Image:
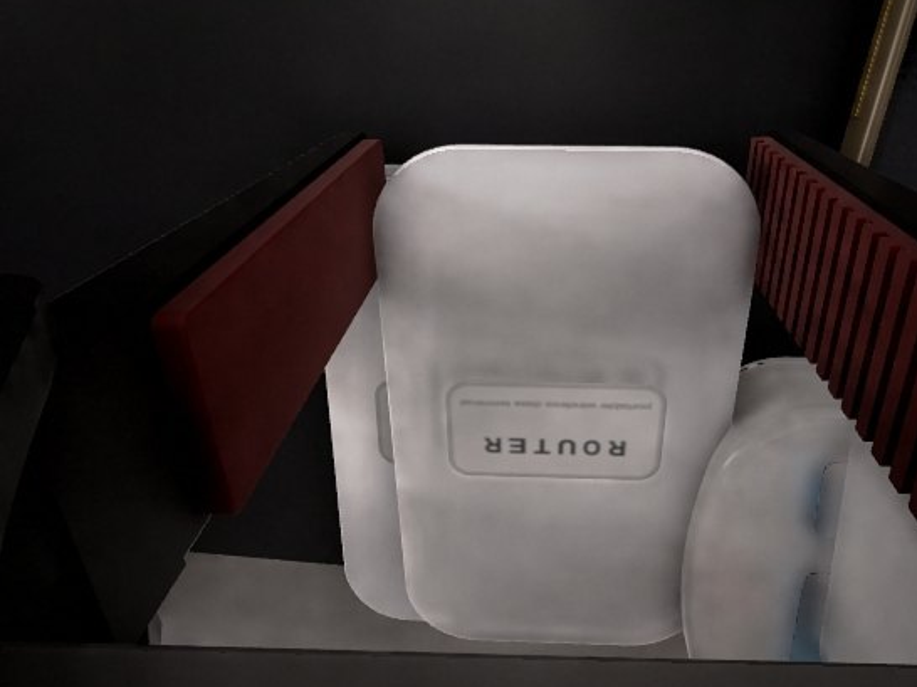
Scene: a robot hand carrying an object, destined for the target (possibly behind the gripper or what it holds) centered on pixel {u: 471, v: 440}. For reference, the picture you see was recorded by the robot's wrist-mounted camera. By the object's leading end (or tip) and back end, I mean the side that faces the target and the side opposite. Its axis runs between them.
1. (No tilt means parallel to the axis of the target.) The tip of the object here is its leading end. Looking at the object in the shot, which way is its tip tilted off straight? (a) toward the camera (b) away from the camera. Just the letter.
a
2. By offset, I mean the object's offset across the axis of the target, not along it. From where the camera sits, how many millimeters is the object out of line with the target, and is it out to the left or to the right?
17.5 mm, to the right
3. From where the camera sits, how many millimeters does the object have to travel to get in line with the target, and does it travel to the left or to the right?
17.5 mm, to the left
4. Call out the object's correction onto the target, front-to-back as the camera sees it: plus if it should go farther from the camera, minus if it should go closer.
+12.4 mm
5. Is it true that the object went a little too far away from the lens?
No
